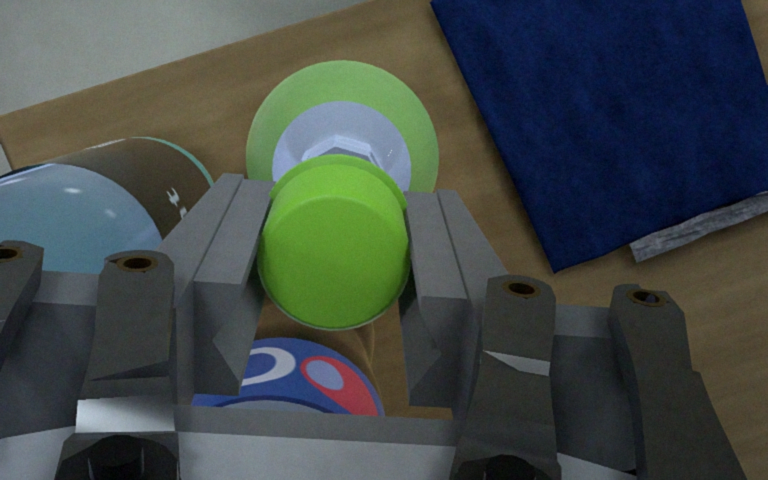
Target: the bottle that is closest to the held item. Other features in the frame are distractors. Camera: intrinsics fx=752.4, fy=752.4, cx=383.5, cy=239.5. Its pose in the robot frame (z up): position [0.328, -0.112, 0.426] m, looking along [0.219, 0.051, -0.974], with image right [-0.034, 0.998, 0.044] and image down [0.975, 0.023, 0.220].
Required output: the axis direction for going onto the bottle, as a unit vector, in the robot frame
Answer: [0.00, 0.00, -1.00]
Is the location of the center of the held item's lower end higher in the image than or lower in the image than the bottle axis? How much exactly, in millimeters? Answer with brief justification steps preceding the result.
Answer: Leading end at (336, 227), bottle at (340, 189)
Gap along the axis ≈ 42.4 mm
Pushed straight on, it lands at (339, 195)
Its miss has a component of 5.9 px toward the bottom of the picture
Scale that way ≈ 3.59 px/mm
Offset = 5.9 / 3.59 = 1.6 mm
Answer: Lower, 1.6 mm
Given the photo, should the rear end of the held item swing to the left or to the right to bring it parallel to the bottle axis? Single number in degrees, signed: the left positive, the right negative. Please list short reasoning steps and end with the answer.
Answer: Leading end at (336, 227)
20 mm back along its center line: (334, 259)
If it were straight, that would be at (335, 248)
The difference has a component of 0.9 px to the left
At about 5.12 px/mm, that's 0.9 / 5.12 = 0.2 mm
Its rear end leans asin(0.2 / 20) = 1° that way, so its leading end points to the right
Answer: -1
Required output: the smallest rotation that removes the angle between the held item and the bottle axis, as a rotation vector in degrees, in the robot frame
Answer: [0, -7, 0]
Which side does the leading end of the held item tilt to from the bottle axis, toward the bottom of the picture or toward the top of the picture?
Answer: Up
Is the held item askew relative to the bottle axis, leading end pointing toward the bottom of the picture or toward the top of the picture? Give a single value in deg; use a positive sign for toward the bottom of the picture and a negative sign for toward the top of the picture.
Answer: -7
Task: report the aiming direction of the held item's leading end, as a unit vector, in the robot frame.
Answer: [-0.12, 0.01, -0.99]
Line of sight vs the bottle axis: 9°
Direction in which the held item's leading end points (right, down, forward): [-0.03, -0.34, 0.94]
